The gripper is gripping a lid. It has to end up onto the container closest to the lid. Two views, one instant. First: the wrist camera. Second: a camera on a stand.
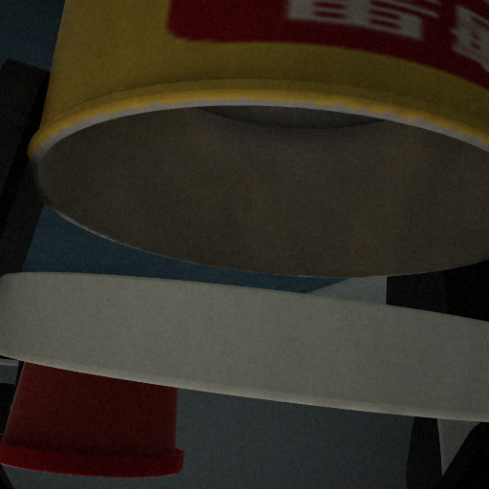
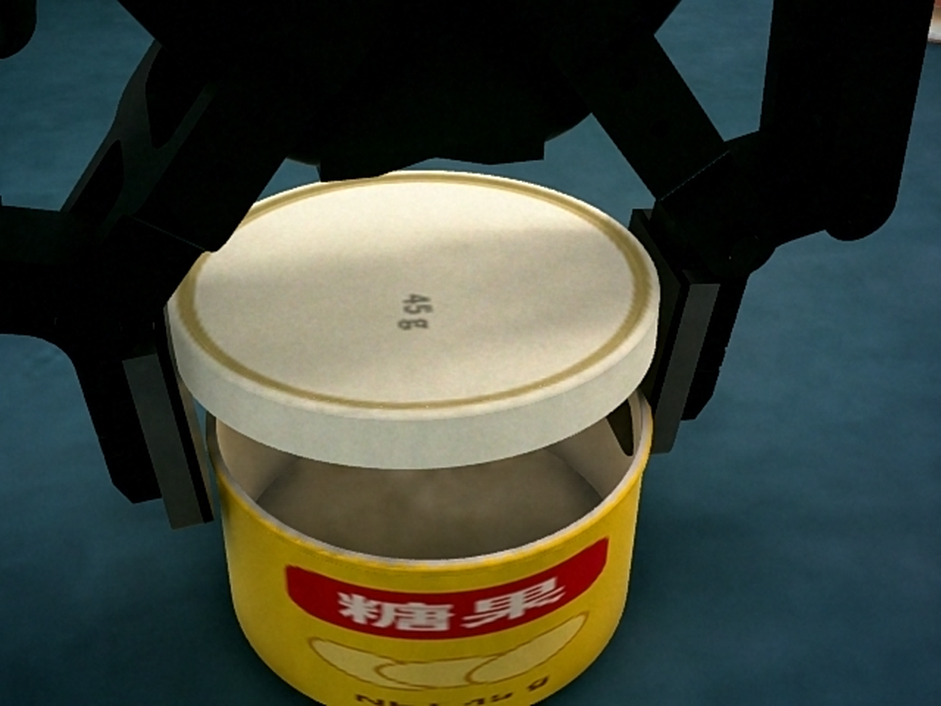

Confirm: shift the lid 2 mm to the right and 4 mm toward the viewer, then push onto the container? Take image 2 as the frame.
Not yet. Tilt the lid's tail end 5 degrees toward the viewer, pivoting on its leading end. Then make that move, and guide it straight on.
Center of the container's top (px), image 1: (280, 224)
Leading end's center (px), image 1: (270, 316)
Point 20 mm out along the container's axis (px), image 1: (269, 362)
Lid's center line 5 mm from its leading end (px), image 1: (267, 350)
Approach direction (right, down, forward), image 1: [0.10, -0.96, 0.26]
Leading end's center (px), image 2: (416, 323)
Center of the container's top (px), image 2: (429, 404)
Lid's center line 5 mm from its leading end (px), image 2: (415, 296)
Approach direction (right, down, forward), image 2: [-0.02, 0.79, 0.61]
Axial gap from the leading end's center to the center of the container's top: 13 mm
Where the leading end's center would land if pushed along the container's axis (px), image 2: (416, 387)
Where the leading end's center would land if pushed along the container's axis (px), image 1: (277, 233)

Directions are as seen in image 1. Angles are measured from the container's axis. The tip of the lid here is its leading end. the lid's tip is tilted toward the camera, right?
yes

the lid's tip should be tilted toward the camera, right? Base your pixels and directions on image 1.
no
